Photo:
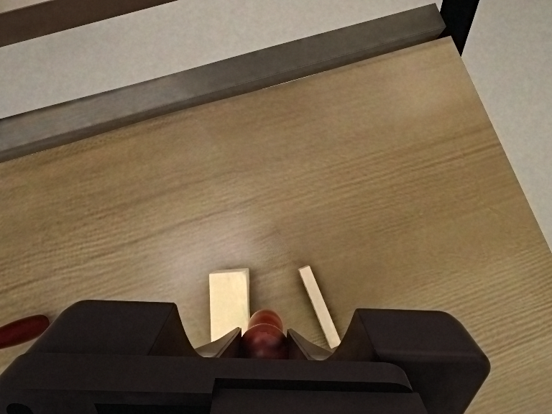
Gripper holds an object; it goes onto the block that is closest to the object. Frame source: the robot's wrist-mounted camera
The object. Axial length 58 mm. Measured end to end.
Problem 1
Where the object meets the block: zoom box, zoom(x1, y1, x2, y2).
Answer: zoom(160, 220, 340, 400)
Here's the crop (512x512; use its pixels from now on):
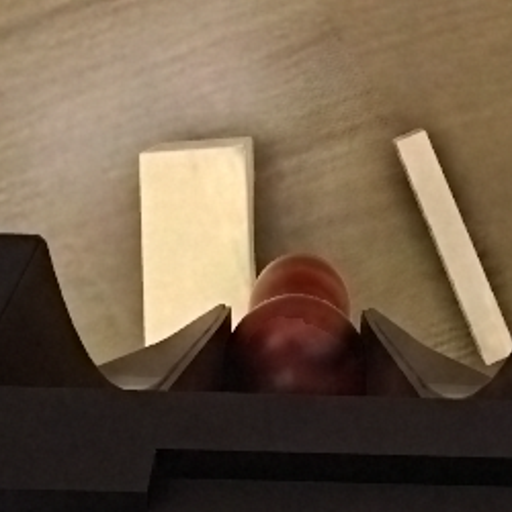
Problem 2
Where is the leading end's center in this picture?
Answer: [300, 302]
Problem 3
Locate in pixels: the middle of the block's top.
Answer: [196, 266]
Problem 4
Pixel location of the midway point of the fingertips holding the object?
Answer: [291, 324]
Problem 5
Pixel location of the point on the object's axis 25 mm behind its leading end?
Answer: [297, 335]
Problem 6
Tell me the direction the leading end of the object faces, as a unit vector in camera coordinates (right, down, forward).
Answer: [-0.02, 0.16, 0.99]
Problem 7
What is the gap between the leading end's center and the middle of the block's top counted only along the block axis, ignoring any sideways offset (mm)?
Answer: 15.6 mm
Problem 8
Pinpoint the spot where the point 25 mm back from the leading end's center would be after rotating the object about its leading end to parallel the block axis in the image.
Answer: [299, 337]
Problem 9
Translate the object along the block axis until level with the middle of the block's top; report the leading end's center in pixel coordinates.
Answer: [300, 285]
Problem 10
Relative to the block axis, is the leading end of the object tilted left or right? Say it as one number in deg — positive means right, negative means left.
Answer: 1
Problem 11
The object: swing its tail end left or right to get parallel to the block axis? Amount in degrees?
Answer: right, 1 deg
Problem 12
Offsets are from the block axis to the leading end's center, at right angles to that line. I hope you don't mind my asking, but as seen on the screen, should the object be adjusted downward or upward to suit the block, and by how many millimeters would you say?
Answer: Upward, 4.9 mm
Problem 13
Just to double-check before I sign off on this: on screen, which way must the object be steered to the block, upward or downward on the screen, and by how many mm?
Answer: Upward, 4.9 mm
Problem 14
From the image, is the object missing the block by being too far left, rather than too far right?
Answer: No
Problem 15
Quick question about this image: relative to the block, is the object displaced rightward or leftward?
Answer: It's displaced rightward.
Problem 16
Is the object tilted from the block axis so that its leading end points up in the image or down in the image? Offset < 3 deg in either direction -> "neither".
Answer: neither
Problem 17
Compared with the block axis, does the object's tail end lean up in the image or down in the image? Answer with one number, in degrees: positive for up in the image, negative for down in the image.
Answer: 1
